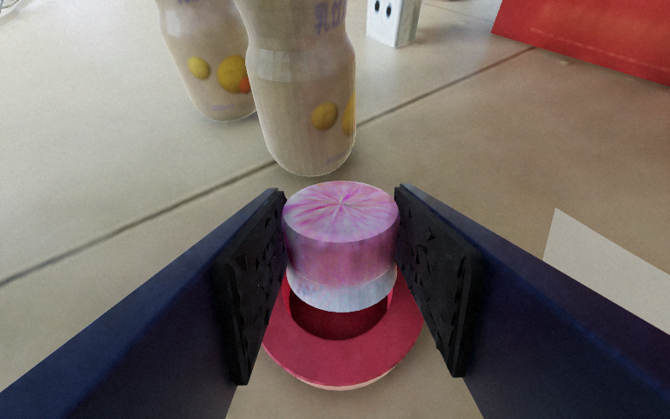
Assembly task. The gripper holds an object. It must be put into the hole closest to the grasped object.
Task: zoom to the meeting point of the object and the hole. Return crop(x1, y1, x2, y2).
crop(250, 170, 470, 390)
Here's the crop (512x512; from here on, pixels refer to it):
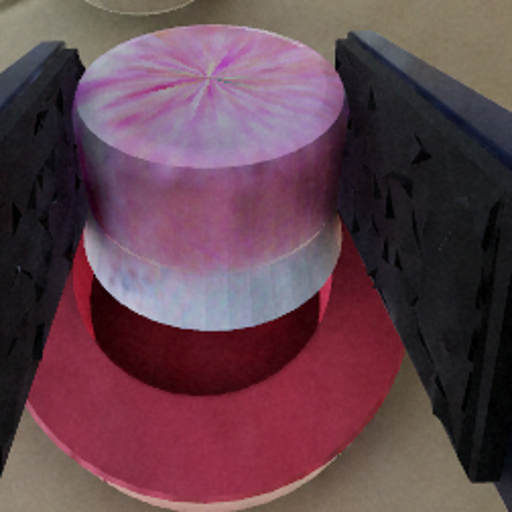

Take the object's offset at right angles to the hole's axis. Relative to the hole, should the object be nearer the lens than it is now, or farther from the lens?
Nearer

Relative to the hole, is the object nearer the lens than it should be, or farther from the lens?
Farther

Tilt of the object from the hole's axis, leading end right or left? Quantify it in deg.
Left, 2°

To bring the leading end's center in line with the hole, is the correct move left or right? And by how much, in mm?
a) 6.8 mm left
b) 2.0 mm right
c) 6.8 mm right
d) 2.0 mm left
d

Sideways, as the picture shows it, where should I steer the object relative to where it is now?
Further left

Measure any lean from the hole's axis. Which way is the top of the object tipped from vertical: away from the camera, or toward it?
away

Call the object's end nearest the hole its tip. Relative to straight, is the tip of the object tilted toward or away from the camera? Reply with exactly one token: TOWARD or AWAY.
TOWARD
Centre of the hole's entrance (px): (201, 254)
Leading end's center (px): (212, 219)
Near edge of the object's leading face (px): (222, 330)
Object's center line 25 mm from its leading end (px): (210, 79)
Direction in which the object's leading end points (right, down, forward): [0.02, 0.84, 0.54]
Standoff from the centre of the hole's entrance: 8.6 mm
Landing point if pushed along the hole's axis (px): (213, 243)
